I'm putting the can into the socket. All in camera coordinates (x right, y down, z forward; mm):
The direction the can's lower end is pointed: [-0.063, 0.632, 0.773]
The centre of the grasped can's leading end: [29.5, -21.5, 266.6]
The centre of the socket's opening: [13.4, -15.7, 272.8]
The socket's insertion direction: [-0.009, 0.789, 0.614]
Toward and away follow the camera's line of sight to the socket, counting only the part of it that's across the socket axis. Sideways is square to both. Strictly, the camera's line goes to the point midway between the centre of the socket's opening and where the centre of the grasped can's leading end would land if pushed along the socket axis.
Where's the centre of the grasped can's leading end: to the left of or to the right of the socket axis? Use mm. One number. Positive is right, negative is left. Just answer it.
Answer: 16.0
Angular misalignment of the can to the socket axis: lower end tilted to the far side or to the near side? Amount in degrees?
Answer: far side, 12 deg
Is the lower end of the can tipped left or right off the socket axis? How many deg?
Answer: left, 4 deg
